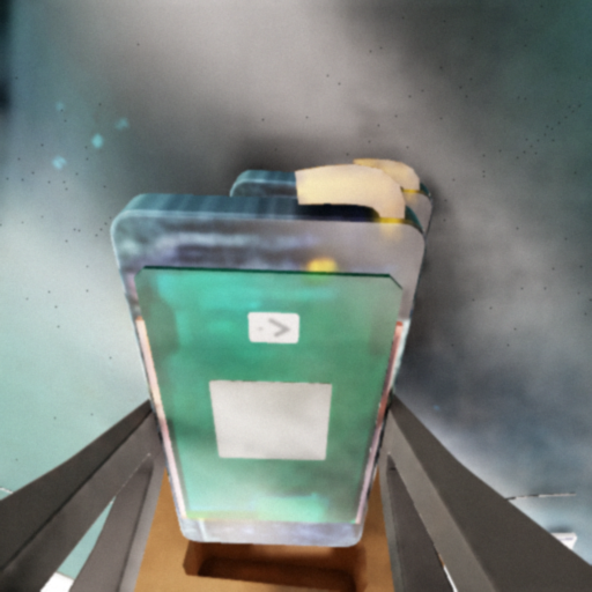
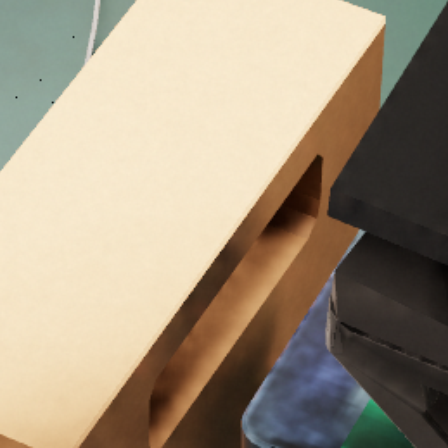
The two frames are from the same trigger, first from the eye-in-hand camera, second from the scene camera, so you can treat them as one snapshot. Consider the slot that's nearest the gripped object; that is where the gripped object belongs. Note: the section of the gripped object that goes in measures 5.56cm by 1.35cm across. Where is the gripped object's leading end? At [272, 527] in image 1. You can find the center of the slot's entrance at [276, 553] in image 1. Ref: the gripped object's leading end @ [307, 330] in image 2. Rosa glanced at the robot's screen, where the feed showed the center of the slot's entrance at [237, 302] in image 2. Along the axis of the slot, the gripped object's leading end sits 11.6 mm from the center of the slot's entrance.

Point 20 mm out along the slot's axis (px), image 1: [277, 523]
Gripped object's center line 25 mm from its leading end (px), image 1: [272, 483]
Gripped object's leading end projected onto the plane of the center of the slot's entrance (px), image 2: [243, 305]
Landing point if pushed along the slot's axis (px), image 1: [271, 545]

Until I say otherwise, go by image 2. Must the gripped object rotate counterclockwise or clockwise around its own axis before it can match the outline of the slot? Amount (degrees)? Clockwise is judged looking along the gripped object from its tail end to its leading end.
3 deg clockwise
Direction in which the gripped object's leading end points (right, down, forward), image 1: [-0.03, 0.83, 0.56]

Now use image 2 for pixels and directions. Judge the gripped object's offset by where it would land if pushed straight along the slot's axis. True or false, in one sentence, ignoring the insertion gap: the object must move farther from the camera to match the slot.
False, it must not move farther from the camera.

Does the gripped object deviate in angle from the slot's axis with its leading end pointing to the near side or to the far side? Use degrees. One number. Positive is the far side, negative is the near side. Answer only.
-1

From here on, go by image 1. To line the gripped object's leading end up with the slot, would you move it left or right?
Right

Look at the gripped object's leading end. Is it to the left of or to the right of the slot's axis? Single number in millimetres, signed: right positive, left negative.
-1.7
